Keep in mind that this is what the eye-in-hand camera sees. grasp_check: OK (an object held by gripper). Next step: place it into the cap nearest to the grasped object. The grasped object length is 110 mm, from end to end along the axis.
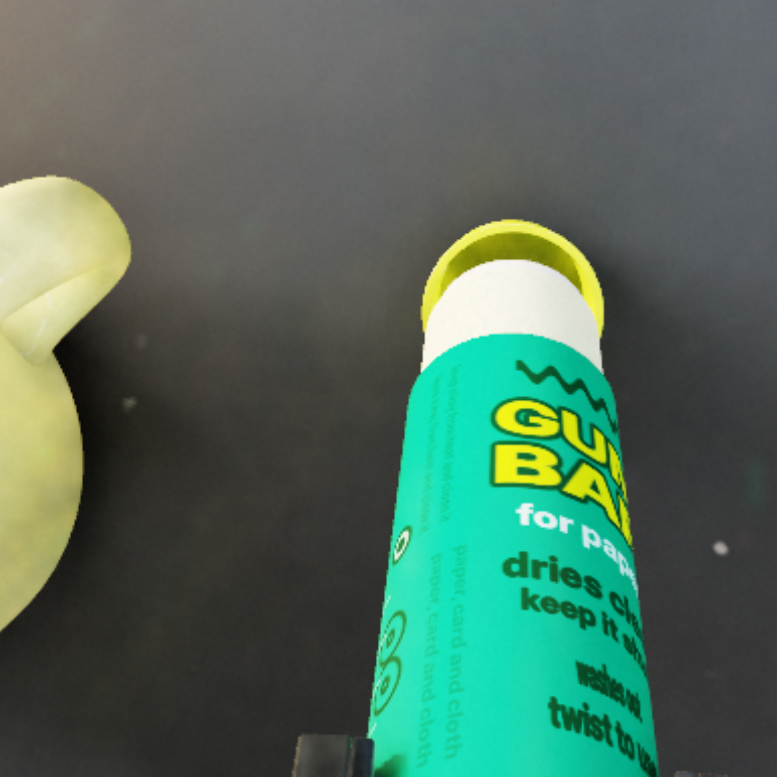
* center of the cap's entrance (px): (512, 314)
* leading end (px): (511, 323)
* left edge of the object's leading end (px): (434, 322)
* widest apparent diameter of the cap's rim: 164 px
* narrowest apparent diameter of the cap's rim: 160 px
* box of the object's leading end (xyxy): [434, 257, 589, 384]
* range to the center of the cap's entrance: 19.0 cm
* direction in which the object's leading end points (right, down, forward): [0.05, -0.57, 0.82]
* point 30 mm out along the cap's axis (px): (514, 336)
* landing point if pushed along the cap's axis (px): (511, 316)
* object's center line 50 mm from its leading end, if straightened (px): (515, 373)
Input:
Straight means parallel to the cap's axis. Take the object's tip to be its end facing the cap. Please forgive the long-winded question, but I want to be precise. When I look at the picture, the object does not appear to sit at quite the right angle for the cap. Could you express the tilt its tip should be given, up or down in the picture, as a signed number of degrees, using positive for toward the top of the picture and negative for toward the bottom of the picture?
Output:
-28°
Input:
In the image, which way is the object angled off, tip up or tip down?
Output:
Tip up
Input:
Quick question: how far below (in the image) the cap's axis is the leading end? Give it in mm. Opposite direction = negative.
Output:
0.5
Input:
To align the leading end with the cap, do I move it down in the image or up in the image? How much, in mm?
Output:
up, 0.5 mm
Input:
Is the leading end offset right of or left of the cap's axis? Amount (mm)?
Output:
left, 0.2 mm
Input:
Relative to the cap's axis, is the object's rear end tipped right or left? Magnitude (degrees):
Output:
0°
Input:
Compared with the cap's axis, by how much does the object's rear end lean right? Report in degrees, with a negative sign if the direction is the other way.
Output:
0
